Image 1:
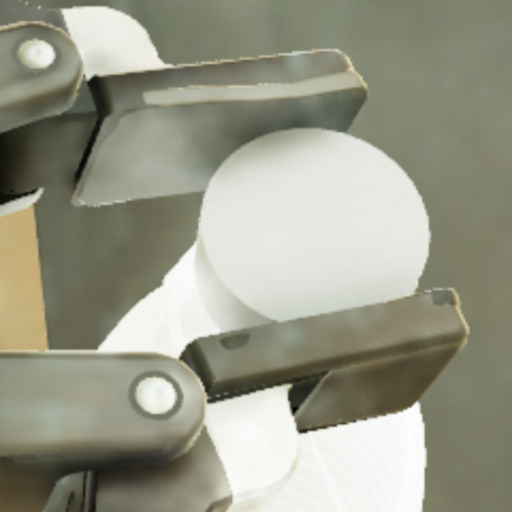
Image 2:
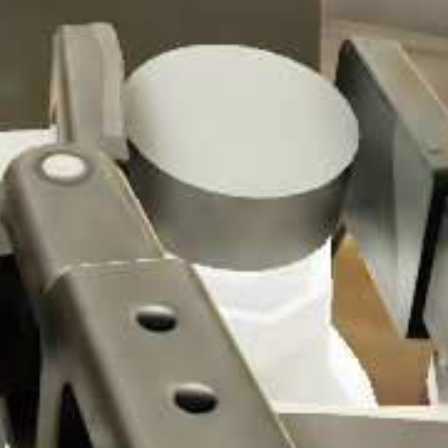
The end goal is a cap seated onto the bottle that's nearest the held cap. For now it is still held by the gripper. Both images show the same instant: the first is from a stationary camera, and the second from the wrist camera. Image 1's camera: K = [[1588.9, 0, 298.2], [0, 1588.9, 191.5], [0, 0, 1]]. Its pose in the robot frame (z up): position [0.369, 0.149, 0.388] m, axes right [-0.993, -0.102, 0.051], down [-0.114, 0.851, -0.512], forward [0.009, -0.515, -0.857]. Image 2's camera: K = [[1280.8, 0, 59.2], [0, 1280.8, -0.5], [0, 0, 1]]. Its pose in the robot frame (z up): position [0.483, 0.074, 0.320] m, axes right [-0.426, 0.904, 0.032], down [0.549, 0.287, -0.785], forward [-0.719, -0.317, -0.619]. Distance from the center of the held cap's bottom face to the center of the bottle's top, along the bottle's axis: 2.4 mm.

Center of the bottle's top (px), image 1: [253, 299]
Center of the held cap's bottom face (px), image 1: [303, 268]
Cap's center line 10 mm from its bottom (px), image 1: [314, 232]
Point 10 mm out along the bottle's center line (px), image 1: [255, 264]
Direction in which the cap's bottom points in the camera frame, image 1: [-0.13, 0.51, 0.85]
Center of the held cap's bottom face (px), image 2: [225, 187]
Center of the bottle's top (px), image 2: [238, 244]
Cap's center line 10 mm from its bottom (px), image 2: [236, 127]
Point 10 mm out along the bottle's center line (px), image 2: [248, 189]
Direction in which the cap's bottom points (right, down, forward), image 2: [-0.06, 0.83, 0.56]
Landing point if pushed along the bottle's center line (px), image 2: [223, 200]
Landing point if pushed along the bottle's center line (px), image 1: [303, 277]
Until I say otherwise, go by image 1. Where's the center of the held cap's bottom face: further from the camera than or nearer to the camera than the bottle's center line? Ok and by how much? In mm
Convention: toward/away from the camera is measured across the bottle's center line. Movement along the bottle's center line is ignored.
Further, 4.0 mm
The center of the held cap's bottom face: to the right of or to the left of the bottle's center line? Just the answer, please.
Right
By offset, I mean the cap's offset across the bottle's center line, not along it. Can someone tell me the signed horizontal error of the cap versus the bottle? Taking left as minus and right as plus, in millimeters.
+6.4 mm
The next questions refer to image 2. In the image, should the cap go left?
No
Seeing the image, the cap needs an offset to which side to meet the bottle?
The right
